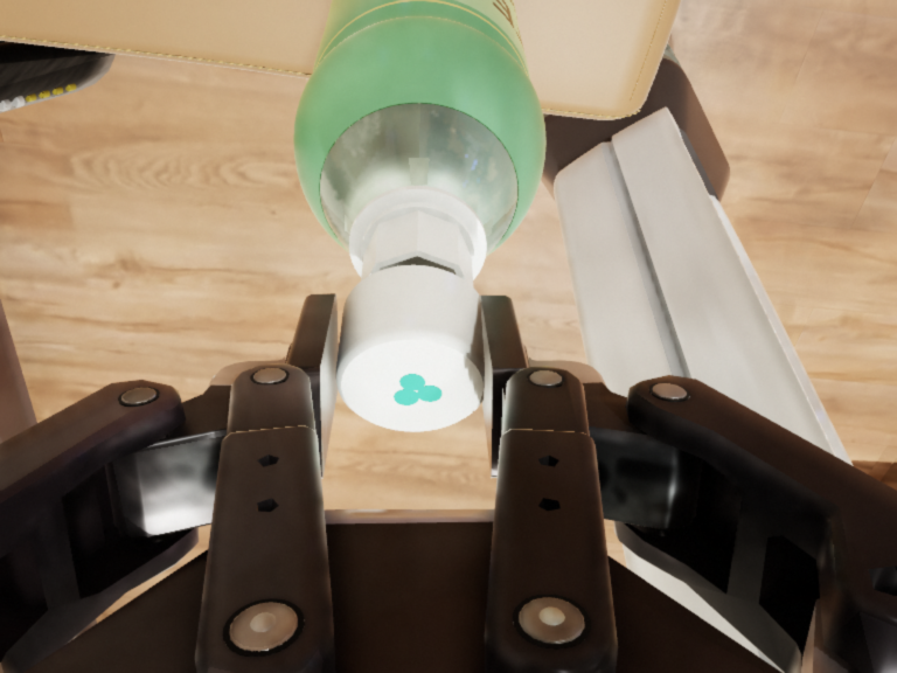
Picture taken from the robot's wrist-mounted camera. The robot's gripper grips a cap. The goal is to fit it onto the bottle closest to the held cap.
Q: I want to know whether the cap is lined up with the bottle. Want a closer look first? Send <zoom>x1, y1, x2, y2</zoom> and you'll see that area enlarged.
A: <zoom>300, 210, 530, 440</zoom>
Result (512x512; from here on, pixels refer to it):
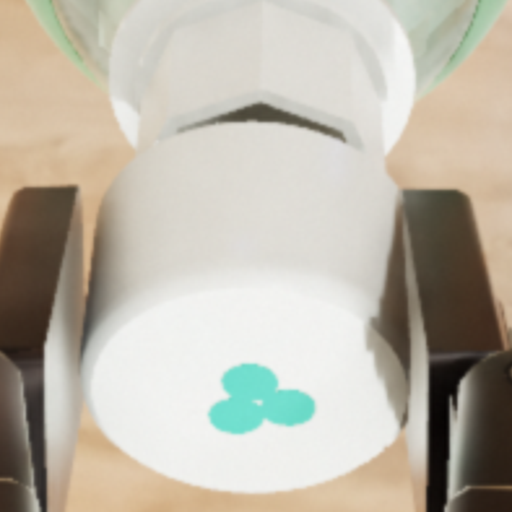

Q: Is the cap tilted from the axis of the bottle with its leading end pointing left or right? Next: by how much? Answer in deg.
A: 0°

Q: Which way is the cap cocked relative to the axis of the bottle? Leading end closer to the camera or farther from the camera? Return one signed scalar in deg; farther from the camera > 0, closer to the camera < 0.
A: -6

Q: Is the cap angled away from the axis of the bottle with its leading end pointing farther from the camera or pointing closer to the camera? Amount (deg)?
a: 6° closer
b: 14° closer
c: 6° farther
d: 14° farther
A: a

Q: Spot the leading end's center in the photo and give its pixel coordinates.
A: (255, 241)

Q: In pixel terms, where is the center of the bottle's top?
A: (260, 195)

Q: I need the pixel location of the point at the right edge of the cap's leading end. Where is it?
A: (414, 248)

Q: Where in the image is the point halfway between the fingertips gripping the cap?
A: (251, 284)

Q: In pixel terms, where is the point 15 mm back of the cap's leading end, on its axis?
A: (251, 361)

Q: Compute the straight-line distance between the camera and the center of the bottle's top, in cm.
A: 17.8 cm

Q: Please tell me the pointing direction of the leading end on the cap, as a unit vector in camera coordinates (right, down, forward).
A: [0.00, -0.72, 0.69]

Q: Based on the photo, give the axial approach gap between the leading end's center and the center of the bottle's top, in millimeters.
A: 7.2 mm

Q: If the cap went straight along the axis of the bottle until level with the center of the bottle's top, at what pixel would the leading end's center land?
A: (257, 195)

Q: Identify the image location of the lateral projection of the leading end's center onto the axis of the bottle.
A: (258, 242)
